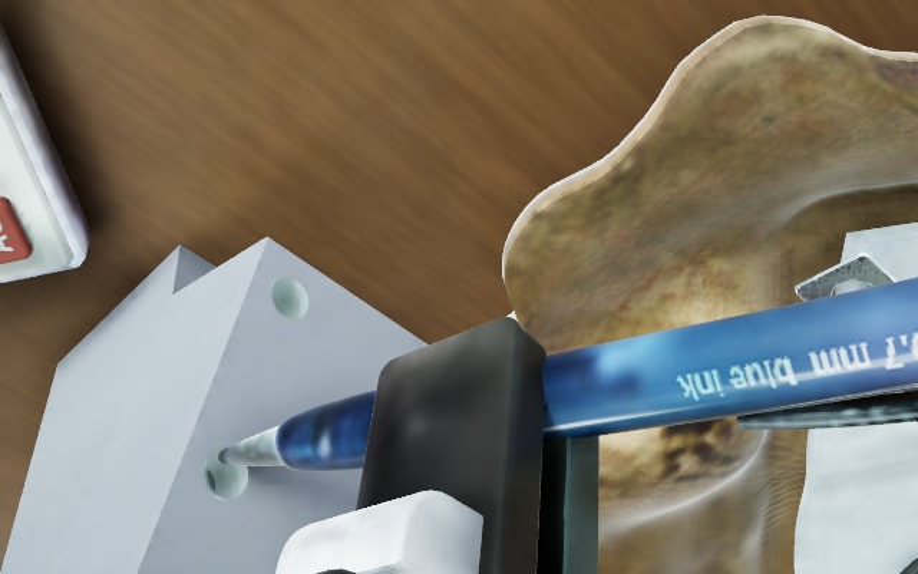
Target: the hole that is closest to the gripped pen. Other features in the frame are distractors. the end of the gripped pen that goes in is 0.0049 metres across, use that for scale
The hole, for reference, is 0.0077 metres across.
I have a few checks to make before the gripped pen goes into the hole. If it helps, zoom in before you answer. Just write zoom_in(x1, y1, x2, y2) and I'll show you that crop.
zoom_in(90, 344, 320, 574)
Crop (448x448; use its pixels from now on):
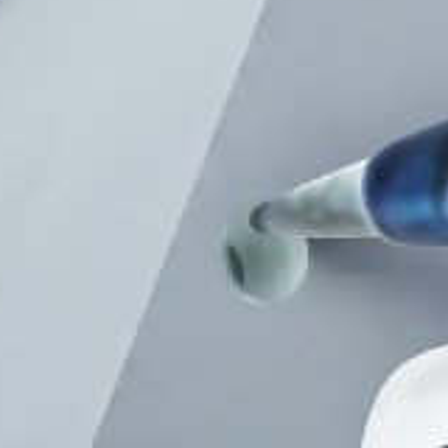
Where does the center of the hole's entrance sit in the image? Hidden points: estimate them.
(266, 253)
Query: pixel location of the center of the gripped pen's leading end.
(253, 221)
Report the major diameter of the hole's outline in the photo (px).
96 px
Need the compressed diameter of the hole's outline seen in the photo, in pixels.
82 px
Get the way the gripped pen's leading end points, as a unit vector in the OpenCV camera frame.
[-0.78, 0.21, 0.60]
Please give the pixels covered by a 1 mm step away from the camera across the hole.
10.8
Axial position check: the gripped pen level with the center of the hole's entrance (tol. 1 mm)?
yes
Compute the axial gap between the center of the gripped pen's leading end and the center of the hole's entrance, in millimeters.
0.4 mm
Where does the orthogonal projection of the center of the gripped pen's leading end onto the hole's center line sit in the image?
(269, 252)
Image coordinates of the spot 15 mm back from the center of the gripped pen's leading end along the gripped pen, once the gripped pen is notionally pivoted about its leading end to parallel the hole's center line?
(356, 181)
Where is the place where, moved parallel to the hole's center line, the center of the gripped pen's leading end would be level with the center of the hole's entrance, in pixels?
(250, 222)
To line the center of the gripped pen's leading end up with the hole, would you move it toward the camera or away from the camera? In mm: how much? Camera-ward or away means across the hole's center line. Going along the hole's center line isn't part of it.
away, 0.4 mm
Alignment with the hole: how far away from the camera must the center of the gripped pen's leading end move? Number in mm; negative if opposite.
0.4
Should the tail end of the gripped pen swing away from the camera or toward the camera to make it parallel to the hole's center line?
toward
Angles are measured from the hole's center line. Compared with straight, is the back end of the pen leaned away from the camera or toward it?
Away from the camera
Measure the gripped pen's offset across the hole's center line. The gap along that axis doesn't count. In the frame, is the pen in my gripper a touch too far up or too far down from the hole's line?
up
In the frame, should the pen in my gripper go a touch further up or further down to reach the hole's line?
down
